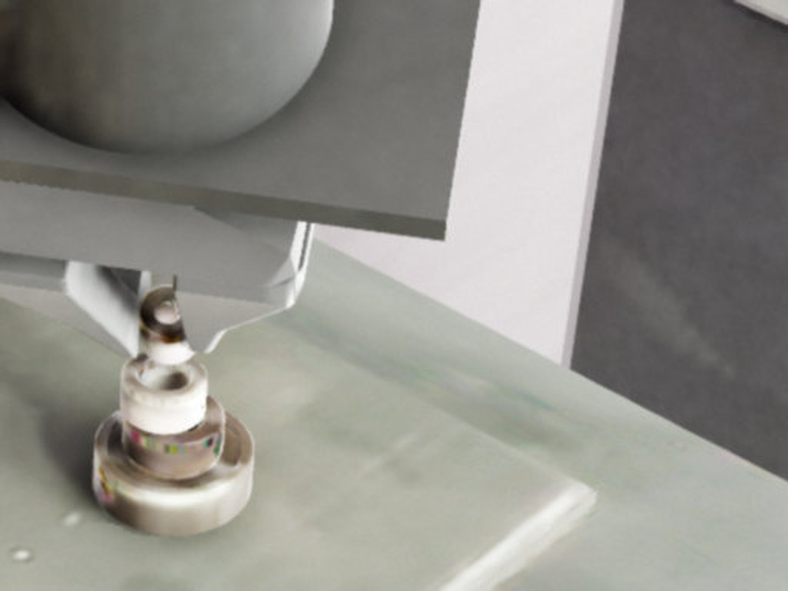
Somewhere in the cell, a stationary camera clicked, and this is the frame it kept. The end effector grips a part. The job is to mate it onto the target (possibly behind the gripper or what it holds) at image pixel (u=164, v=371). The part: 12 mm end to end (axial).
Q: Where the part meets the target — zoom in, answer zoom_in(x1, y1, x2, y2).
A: zoom_in(80, 230, 270, 420)
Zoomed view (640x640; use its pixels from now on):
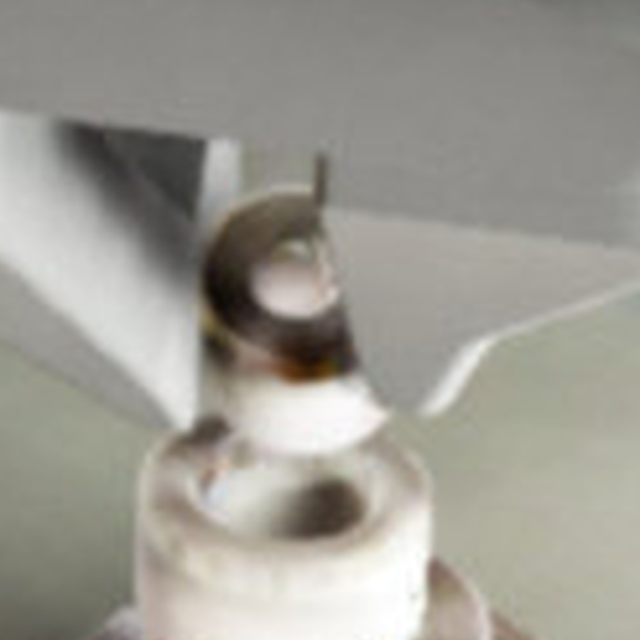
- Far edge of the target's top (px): (291, 393)
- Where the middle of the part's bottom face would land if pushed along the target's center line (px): (303, 429)

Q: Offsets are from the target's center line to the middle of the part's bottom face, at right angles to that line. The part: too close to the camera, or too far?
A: Too far

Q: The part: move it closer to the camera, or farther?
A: Closer
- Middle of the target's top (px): (286, 478)
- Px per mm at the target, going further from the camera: 10.7

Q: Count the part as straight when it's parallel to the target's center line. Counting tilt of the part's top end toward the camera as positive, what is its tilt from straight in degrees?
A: 26°

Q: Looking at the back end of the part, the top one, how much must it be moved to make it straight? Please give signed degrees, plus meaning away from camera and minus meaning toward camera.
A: +26°

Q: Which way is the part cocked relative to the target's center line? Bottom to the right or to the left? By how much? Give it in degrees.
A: 3° right

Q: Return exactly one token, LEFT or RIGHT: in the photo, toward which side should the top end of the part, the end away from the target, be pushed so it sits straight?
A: RIGHT
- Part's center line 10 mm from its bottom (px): (300, 282)
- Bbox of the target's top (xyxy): [140, 394, 430, 565]
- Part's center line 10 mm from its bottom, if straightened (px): (314, 222)
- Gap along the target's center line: 4.0 mm
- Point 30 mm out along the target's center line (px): (310, 25)
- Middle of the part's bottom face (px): (306, 370)
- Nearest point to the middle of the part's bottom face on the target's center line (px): (289, 418)
